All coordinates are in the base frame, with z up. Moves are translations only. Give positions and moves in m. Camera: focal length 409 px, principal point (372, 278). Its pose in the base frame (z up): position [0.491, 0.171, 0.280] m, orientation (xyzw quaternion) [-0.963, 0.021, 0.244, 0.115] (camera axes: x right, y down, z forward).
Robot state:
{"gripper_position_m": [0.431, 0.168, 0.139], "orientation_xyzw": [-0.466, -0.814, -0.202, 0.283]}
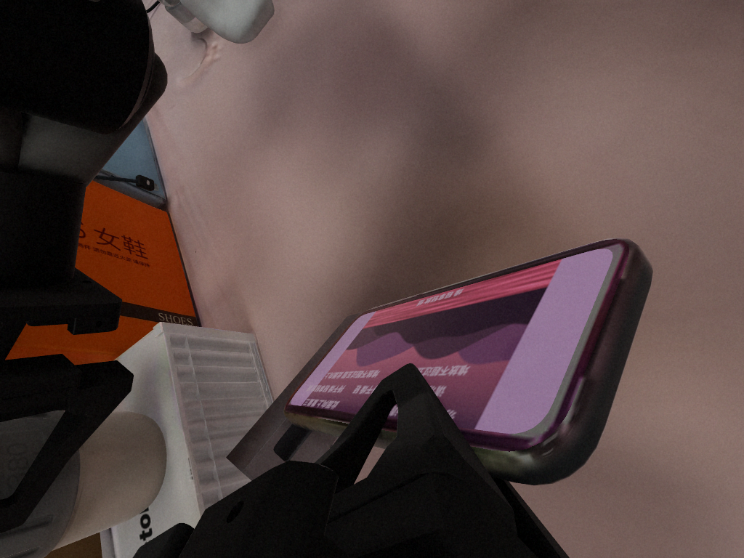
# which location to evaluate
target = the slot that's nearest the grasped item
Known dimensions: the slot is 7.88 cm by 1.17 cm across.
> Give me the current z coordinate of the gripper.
0.139 m

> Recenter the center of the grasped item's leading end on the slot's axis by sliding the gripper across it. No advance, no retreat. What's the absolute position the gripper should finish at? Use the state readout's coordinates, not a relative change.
[0.432, 0.150, 0.138]
